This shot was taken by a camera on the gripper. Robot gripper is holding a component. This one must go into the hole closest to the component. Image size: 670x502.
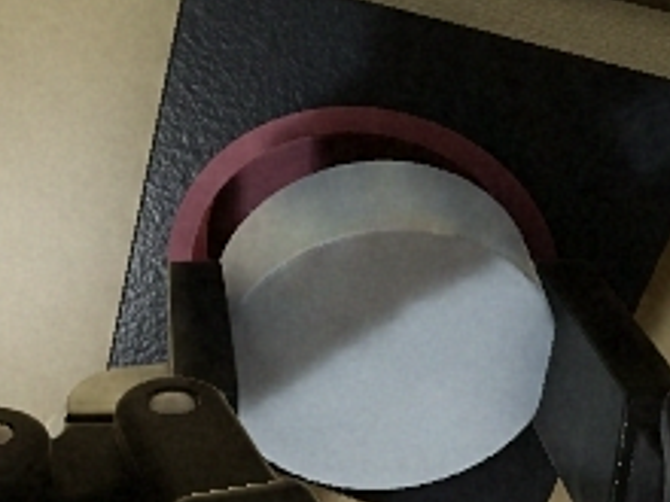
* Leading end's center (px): (369, 295)
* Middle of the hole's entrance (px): (354, 290)
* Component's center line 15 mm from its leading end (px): (383, 362)
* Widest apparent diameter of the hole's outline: 345 px
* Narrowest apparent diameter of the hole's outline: 296 px
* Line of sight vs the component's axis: 37 degrees
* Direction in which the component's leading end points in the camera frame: [0.05, -0.56, 0.83]
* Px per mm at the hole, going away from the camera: 5.9
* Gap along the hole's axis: 6.7 mm
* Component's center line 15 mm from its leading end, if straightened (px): (354, 349)
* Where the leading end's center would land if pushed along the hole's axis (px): (375, 273)
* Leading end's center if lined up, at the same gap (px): (348, 312)

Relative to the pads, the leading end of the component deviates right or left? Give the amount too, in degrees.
Right, 1 degree

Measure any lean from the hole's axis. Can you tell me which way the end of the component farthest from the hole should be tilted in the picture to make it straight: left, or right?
Left

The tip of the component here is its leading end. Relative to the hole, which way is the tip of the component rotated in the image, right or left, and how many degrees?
Left, 16 degrees

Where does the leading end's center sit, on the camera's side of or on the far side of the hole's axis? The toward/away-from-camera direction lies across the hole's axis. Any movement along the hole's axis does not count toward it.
Camera's side

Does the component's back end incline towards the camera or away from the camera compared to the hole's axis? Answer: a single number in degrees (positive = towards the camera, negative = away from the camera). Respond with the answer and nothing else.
-4
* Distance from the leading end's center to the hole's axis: 4.2 mm
